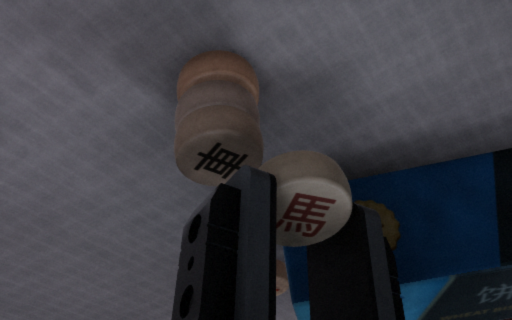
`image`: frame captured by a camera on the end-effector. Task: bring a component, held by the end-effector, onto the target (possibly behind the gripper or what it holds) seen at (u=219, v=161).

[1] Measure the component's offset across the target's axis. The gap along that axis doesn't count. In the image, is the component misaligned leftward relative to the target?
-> No

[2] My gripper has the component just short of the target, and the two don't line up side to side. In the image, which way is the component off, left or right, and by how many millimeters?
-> Right, 19.2 mm

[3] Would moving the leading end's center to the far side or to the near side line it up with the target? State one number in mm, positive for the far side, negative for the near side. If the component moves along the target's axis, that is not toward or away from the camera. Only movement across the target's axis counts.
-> 4.5

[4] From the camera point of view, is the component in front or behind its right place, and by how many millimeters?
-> In front, 4.5 mm

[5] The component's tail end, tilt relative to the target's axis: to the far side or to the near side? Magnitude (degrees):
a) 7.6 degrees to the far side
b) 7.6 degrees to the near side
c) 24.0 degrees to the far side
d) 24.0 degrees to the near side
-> b

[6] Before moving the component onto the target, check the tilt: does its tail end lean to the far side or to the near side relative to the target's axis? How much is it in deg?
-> Near side, 7.6 degrees

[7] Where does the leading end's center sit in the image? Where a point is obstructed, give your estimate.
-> [295, 185]

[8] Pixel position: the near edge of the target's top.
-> [213, 131]

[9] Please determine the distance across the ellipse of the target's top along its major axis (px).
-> 88 px

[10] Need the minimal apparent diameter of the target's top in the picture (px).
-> 57 px

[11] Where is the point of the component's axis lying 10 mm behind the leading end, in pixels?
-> [302, 214]

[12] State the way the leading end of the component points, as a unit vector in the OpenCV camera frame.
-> [-0.10, -0.67, 0.74]

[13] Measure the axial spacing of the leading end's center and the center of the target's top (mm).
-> 14.5 mm

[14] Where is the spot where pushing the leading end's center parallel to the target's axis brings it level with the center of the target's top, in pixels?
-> [288, 142]

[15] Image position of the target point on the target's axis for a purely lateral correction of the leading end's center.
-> [222, 203]
